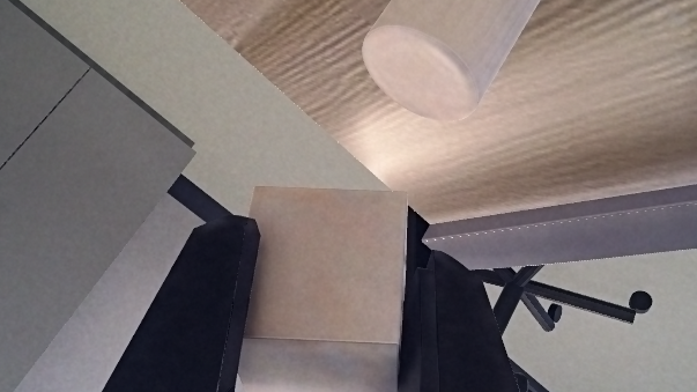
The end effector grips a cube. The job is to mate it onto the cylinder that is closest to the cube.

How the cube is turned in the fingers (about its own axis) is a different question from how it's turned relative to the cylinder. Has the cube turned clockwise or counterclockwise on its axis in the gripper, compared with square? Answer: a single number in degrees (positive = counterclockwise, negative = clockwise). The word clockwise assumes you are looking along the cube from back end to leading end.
13
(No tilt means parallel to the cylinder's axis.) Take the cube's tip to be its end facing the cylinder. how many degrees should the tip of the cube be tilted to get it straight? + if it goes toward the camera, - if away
+17°
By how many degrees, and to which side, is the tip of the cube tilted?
21° to the left
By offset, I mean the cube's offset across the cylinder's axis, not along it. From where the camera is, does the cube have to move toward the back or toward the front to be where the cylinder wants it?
back
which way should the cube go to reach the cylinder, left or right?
left
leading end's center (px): (335, 233)
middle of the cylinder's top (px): (417, 77)
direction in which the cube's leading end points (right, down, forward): [0.07, -0.81, 0.58]
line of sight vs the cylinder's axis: 56°
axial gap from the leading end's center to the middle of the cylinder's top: 42.6 mm
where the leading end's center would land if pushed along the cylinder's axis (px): (431, 81)
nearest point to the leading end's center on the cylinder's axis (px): (321, 227)
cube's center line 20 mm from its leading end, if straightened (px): (282, 316)
